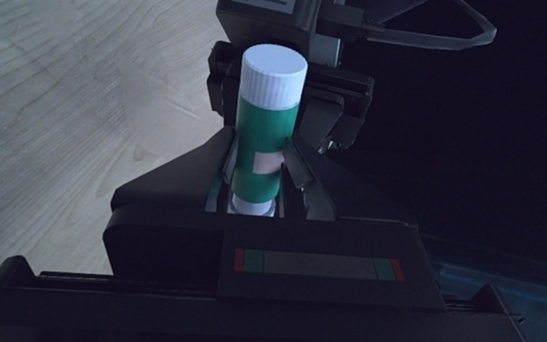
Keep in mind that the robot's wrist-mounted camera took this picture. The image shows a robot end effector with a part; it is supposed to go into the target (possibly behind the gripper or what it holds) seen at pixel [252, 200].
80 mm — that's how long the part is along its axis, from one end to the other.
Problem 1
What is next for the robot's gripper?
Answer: Move the part 1.8 mm to the far side. Then slide it straight in.
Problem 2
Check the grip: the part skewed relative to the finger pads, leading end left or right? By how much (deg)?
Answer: left, 1°
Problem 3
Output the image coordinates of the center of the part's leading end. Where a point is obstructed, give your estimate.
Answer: (252, 201)
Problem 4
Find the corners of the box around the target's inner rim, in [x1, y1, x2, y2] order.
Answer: [232, 186, 272, 216]
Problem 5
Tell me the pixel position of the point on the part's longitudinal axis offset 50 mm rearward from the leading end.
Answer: (264, 124)
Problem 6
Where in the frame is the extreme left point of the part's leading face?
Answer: (233, 198)
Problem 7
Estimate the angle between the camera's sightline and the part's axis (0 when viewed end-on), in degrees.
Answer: 40°
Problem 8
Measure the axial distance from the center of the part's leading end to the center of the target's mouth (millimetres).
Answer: 1.8 mm
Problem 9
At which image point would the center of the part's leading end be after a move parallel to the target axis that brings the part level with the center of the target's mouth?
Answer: (251, 203)
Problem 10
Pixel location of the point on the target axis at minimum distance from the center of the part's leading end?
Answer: (252, 198)
